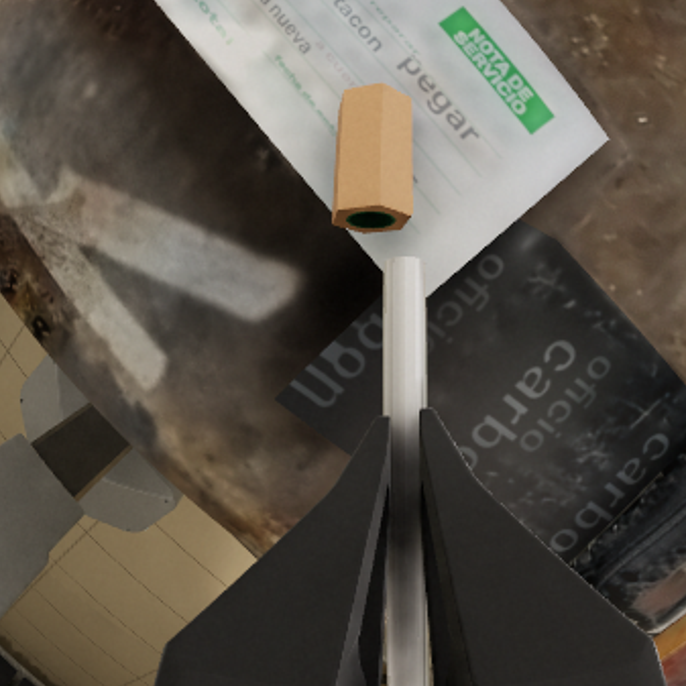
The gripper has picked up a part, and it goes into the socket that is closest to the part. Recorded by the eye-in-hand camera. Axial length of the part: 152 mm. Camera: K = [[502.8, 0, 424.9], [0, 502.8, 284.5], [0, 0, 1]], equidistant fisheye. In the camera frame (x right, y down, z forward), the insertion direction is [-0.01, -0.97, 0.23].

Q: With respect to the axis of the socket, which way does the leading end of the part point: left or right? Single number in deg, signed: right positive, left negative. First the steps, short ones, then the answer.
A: Leading end at [404, 262]
50 mm back along its center line: [405, 471]
If it were straight, that would be at [406, 471]
The difference has a component of 1.7 px left
At about 4.32 px/mm, that's 1.7 / 4.32 = 0.4 mm
Its rear end leans asin(0.4 / 50) = 0° that way
=> 0
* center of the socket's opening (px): [371, 220]
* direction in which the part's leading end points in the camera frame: [-0.01, -0.97, 0.24]
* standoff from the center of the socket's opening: 11.9 mm
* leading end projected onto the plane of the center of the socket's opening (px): [404, 217]
